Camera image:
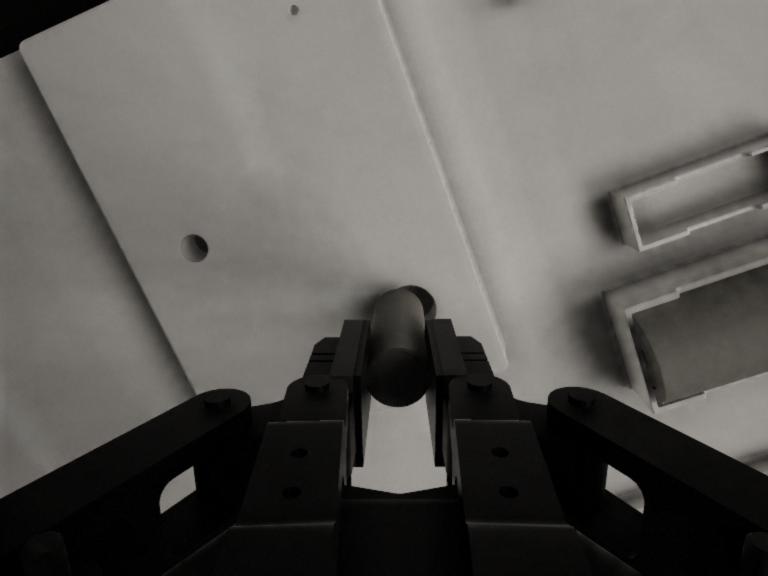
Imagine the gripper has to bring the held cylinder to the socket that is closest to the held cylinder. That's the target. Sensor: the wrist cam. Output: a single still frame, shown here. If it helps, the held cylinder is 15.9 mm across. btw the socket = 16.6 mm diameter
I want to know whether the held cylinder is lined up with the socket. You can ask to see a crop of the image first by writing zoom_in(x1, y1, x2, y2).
zoom_in(320, 260, 470, 410)
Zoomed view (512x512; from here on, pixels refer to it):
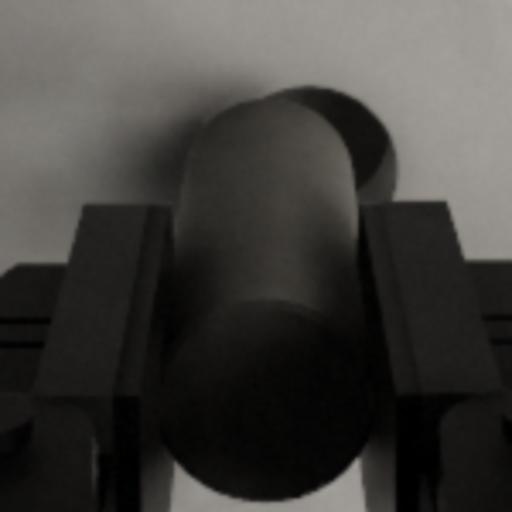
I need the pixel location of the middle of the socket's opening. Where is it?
[308, 171]
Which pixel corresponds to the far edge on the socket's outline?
[306, 254]
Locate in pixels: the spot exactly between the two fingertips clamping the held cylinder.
[265, 352]
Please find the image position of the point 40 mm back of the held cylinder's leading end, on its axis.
[265, 351]
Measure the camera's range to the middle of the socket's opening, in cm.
19.2 cm
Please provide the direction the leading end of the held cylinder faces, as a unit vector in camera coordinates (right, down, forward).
[0.03, -0.29, 0.96]
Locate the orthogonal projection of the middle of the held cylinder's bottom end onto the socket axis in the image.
[308, 179]
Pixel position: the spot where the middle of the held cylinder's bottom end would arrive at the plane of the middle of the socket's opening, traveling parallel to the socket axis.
[268, 169]
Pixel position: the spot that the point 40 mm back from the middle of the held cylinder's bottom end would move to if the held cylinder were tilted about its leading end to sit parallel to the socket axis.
[260, 345]
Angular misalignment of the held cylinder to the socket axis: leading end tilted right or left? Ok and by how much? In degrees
left, 0.6°
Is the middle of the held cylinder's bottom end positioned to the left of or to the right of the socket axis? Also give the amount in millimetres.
left, 3.8 mm
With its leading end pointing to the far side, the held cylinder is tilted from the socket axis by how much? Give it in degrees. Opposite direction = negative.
-0.8
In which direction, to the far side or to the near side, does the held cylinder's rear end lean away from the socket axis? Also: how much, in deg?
far side, 0.8°
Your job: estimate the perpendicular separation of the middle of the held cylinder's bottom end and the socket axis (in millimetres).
3.8 mm
